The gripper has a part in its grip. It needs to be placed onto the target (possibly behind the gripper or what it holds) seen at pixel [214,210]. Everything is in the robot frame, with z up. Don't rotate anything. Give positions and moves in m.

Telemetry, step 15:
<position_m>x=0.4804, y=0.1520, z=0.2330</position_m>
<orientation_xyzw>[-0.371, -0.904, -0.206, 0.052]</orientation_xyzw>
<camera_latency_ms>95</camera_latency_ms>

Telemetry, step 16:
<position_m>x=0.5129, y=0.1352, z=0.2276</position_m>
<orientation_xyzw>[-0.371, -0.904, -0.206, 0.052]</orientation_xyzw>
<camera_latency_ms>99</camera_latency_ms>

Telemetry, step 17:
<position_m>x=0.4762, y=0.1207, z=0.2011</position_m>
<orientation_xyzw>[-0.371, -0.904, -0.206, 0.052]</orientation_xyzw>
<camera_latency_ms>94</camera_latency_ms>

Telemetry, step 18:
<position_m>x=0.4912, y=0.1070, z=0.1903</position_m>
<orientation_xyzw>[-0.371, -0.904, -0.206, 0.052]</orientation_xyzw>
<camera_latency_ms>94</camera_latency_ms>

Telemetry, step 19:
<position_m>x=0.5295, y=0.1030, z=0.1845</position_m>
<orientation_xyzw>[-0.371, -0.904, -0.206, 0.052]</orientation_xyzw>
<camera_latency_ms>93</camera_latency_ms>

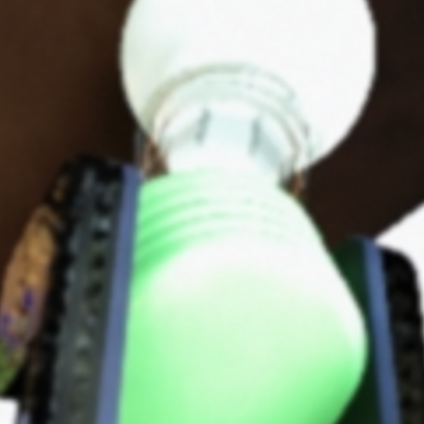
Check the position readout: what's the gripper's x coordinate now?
0.5295 m
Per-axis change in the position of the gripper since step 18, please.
x=0.0383, y=-0.0040, z=-0.0058
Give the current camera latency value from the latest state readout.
93 ms
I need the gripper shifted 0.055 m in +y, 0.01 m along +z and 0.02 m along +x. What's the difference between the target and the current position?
x=0.0200, y=0.0550, z=0.0100
